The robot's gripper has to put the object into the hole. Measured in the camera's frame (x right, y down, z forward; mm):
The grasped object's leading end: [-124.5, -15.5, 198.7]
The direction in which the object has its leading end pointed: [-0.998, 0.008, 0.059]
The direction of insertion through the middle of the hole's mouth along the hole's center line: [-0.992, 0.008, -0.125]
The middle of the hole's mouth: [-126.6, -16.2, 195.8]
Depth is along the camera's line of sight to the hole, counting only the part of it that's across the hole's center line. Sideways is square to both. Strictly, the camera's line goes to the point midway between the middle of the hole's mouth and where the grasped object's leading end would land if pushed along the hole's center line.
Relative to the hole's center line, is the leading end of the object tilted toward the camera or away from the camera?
Away
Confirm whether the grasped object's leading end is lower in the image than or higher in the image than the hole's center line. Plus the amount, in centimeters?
Lower, 0.09 cm
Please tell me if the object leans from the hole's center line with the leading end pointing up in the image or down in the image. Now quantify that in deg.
Down, 1°
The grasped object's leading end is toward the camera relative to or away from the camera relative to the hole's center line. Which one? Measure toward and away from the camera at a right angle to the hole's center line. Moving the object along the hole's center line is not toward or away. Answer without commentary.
Away
